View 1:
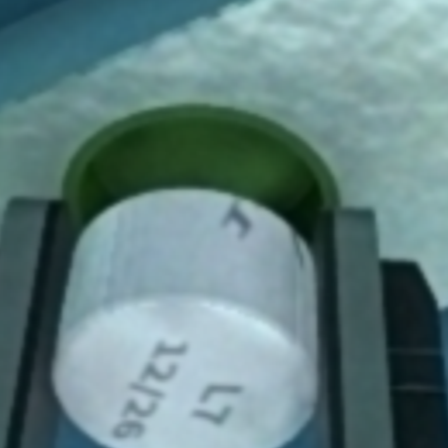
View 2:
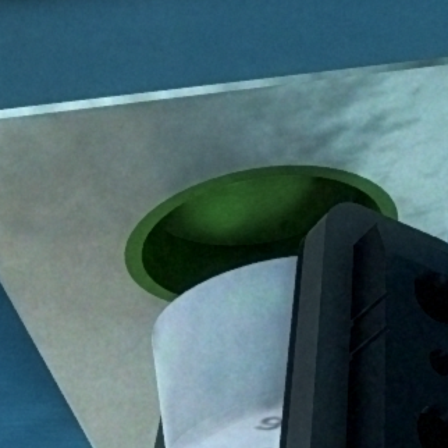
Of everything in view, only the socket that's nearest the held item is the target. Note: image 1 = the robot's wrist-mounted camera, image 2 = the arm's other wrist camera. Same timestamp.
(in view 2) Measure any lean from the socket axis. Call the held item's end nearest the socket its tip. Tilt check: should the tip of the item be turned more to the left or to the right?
right
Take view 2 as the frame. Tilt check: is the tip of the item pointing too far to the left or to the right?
left
